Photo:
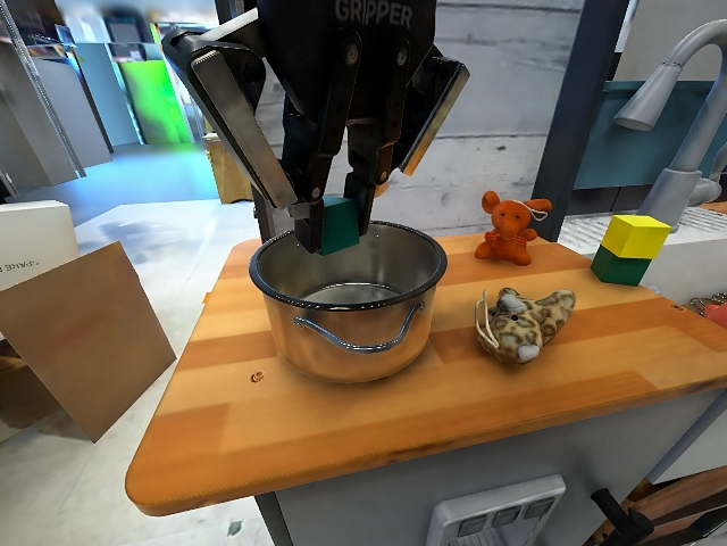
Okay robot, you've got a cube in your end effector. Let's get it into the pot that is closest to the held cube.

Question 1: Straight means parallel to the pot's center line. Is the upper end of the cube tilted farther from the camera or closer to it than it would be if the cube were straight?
farther
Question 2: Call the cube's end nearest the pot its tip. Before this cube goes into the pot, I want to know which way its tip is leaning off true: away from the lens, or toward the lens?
Toward the lens
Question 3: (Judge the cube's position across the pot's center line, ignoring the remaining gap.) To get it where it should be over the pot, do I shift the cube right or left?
right
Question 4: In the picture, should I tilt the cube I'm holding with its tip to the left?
Yes
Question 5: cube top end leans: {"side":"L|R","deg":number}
{"side":"L","deg":4}
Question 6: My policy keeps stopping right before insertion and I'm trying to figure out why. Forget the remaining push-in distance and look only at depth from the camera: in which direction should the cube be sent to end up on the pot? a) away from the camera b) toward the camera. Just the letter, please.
b
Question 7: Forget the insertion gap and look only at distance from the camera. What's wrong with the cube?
Too far from the camera.
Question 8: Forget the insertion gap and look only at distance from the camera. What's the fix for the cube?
Move it toward the camera.
